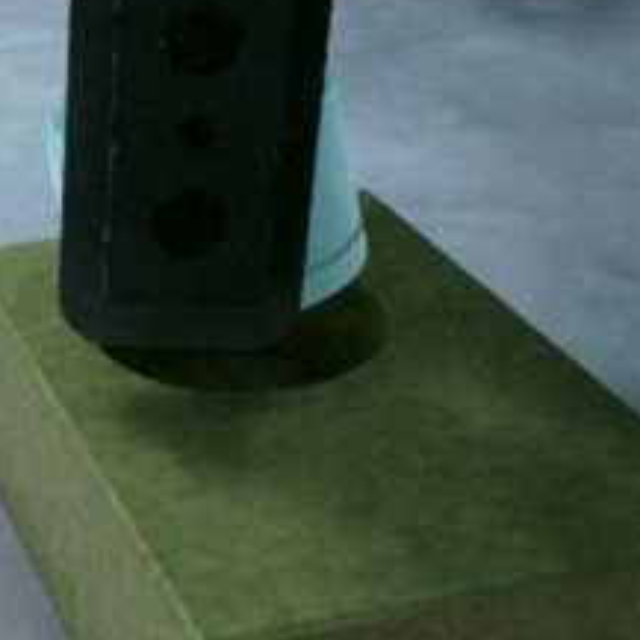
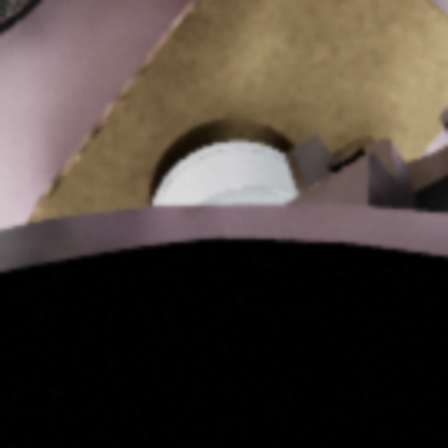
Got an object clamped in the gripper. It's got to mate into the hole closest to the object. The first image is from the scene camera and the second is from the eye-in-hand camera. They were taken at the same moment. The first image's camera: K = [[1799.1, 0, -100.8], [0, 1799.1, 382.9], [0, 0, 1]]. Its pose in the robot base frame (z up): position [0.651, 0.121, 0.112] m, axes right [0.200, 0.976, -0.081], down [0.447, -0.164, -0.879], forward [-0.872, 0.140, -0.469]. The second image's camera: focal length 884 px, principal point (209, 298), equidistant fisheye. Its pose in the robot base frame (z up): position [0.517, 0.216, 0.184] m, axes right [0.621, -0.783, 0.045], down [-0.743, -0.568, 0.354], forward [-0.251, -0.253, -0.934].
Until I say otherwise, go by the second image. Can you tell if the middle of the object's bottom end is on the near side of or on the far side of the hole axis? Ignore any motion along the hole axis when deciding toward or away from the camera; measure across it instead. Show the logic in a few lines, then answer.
The second image: leading end at (234, 219), hole at (231, 200)
The first image: leading end at (219, 274), hole at (238, 321)
Let g be the gap along the axis, d the offset away from the second image's camera, and s the offset to the right in the second image
s ≈ -0.5 mm
In the second image it looks 3.3 mm out along the axis: 0.26 g + 0.97 d + 0.01 s = 3.3
In the first image it looks 4.8 mm out along the axis: 0.89 g + 0.12 d - 0.43 s = 4.8
Solving: g = 4.9 mm, d = 2.1 mm
=> far side
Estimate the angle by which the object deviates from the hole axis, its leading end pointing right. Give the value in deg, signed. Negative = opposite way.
0
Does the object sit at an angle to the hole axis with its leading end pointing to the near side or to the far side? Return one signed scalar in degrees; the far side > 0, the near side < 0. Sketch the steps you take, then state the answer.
Leading end at (234, 219)
10 mm back along its center line: (241, 244)
If it were straight, that would be at (238, 235)
The difference has a component of 10.0 px to the far side
At about 5.69 px/mm, that's 10.0 / 5.69 = 1.8 mm
Its tail end leans asin(1.8 / 10) = 10° that way, so its leading end points to the near side
=> -10
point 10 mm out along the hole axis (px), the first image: (239, 233)
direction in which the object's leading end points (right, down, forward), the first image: [0.24, 0.89, 0.39]
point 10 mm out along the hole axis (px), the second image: (235, 214)
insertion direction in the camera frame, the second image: [-0.05, -0.35, 0.93]
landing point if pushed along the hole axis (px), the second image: (232, 212)
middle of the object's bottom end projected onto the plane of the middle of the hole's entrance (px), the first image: (219, 317)
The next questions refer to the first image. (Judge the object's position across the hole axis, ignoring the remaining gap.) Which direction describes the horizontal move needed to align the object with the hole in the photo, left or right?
Right
